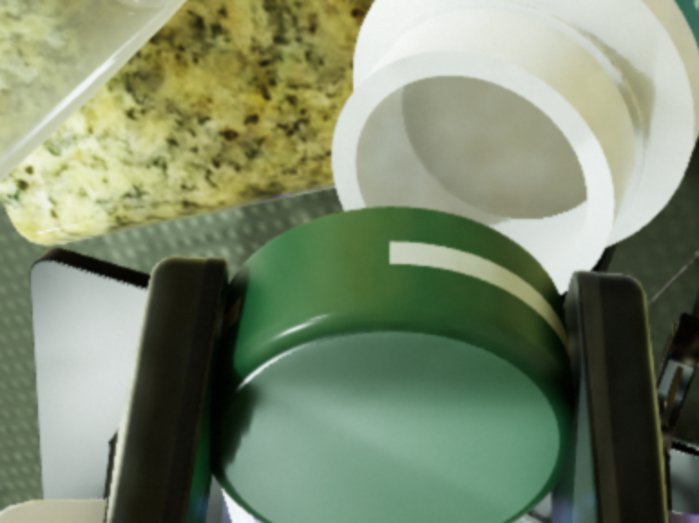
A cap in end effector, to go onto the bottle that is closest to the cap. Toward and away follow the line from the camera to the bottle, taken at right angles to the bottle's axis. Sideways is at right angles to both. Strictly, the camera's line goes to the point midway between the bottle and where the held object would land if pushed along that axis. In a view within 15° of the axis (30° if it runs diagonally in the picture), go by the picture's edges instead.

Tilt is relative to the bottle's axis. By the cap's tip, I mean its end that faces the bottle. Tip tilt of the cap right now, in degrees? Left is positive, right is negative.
+22°
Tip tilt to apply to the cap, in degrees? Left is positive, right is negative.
-22°
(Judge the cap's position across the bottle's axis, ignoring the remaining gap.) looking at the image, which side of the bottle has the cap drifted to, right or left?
right
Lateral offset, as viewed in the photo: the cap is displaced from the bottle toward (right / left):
Right
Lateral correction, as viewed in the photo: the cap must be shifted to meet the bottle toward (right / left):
Left
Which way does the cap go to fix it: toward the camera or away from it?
Toward the camera, 2.4 mm.
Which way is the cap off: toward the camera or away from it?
Away from the camera, 2.4 mm.
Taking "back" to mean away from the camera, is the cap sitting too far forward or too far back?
too far back
